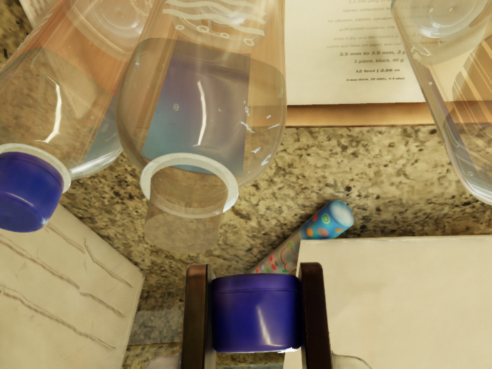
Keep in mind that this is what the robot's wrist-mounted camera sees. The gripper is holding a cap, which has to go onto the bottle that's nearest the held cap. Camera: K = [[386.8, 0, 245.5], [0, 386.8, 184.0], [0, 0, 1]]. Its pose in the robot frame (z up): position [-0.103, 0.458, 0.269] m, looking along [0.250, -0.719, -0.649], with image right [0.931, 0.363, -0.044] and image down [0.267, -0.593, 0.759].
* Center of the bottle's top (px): [181, 235]
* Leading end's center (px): [254, 279]
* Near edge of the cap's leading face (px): [261, 272]
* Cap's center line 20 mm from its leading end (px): [257, 344]
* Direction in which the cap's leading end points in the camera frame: [-0.04, -0.93, 0.36]
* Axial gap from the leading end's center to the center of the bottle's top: 5.1 mm
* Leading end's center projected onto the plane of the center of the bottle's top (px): [254, 265]

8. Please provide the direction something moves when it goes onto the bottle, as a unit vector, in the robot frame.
[0.00, 0.00, -1.00]

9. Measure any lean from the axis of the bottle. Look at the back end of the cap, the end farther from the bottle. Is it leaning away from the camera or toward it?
Away

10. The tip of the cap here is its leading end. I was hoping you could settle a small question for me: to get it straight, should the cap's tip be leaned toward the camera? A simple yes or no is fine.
No

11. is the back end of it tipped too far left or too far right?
right

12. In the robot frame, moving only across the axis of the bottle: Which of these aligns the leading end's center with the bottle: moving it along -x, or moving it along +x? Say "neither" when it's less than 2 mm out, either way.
-x

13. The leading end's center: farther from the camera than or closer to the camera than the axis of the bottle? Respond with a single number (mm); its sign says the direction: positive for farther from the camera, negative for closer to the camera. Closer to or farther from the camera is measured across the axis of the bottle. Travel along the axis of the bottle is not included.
15.1

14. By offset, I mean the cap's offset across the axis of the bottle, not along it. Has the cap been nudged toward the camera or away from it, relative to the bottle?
Away from it
